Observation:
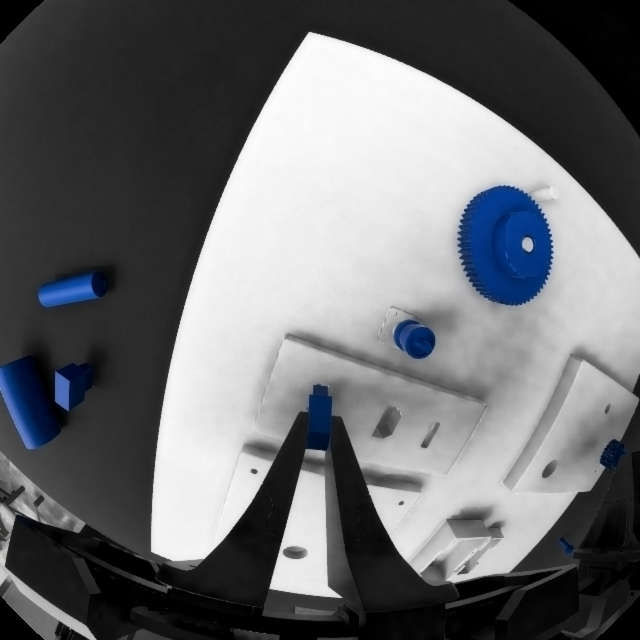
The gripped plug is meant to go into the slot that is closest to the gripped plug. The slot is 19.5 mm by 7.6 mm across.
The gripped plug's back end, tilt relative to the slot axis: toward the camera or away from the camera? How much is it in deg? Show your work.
If it were straight, the gripped plug would be seen about 26° from end-on
It's seen about 36° from end-on
Its back end leans 36 - 26 = 10° away from the camera, so its leading end points toward the camera
=> away, 10 degrees
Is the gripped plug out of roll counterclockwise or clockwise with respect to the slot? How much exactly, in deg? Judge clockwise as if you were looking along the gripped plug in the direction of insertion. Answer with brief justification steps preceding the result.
Across its leading end, its midline runs from x=311, y=401 to x=325, y=402
Matched to the slot, that would run from x=311, y=400 to x=325, y=404
So it's rolled about 15° counterclockwise
=> counterclockwise, 15 degrees
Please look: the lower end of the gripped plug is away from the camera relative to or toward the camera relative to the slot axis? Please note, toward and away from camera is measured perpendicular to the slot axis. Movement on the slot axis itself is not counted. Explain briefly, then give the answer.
Leading end at x=318, y=402, slot at x=317, y=403
Gap along the axis ≈ 2.5 mm
Pushed straight in, it lands at x=318, y=399
Its miss has a component of 3.7 px toward the camera
Scale that way ≈ 1.91 px/mm
Offset = 3.7 / 1.91 = 1.9 mm
=> toward
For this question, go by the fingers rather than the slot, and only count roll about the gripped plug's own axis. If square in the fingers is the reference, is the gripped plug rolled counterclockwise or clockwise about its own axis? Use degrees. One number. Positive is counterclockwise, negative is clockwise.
2
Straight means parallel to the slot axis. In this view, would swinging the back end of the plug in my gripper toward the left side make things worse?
Yes
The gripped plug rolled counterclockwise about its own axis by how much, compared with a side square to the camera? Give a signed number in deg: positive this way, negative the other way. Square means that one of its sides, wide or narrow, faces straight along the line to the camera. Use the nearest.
-5
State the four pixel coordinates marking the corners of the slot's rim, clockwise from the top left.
x=317, y=383, x=333, y=388, x=318, y=422, x=303, y=418
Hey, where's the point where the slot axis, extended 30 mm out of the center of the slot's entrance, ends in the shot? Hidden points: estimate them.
x=321, y=438
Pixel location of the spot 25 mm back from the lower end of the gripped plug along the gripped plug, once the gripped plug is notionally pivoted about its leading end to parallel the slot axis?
x=321, y=430
